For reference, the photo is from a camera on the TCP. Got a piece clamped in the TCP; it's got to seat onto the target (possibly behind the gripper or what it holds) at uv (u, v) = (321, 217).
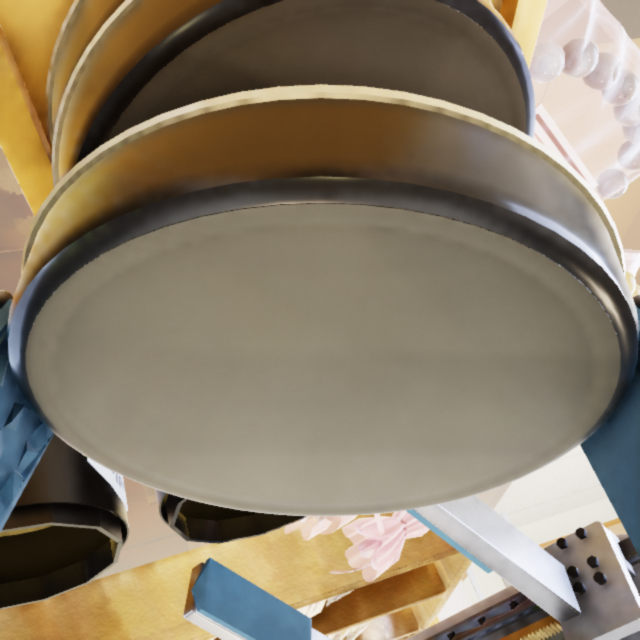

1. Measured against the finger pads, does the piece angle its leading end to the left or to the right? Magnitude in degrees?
0°
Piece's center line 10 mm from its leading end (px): (322,409)
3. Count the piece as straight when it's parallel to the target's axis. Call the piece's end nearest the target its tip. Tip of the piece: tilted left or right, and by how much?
Right by 18°
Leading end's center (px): (322,335)
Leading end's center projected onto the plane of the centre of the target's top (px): (278,230)
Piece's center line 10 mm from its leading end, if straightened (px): (351,404)
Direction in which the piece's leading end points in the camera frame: [0.01, -0.79, 0.61]
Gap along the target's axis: 19 mm
